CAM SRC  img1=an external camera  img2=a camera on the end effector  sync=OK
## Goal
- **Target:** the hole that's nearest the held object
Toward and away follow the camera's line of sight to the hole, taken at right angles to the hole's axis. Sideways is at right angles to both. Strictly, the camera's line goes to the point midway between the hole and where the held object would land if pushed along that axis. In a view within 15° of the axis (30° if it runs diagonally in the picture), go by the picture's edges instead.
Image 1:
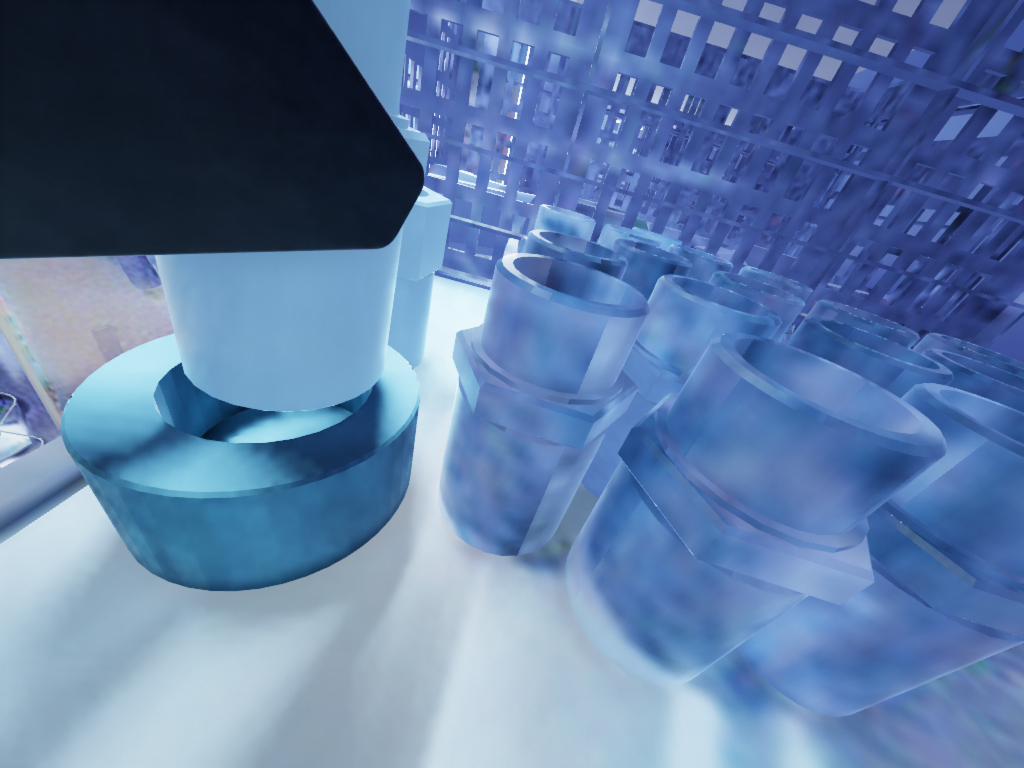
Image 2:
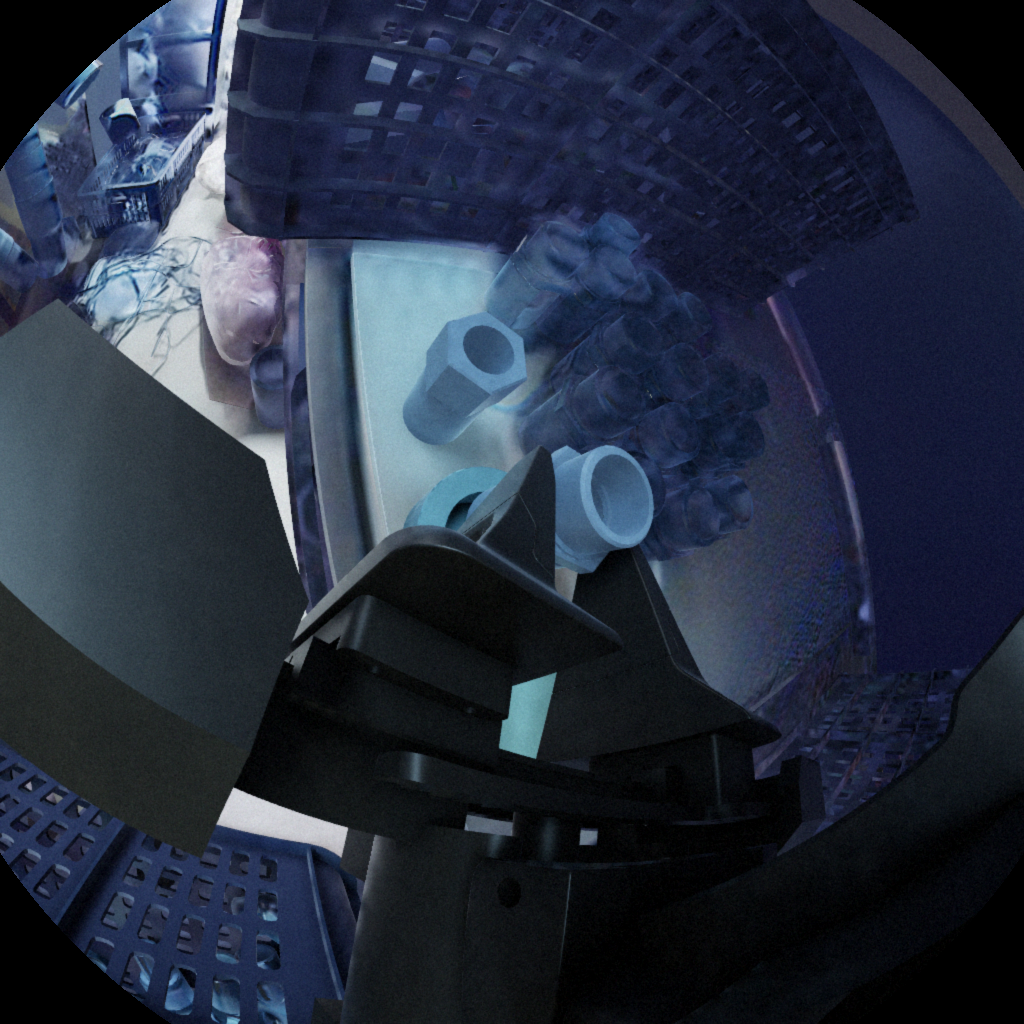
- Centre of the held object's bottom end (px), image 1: (295, 358)
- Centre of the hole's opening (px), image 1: (277, 380)
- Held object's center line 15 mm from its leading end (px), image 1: (293, 282)
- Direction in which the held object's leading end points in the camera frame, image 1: [-0.31, 0.78, 0.54]
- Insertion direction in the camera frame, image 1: [-0.24, 0.82, 0.53]
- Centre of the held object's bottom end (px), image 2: (504, 531)
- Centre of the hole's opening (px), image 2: (489, 537)
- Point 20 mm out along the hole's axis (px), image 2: (516, 528)
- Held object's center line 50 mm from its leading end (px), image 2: (605, 500)
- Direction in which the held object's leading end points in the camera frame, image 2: [-0.53, 0.19, 0.83]
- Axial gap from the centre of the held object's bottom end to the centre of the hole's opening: 5 mm
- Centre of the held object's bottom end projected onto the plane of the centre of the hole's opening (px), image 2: (497, 533)
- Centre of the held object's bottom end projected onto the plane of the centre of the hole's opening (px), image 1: (298, 382)

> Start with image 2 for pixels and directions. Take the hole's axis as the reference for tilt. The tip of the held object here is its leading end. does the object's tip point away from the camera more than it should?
no

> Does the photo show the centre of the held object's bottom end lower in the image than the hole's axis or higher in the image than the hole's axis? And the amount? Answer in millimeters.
0 mm

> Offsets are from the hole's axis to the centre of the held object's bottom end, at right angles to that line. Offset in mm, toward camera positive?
-4 mm

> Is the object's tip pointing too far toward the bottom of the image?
No
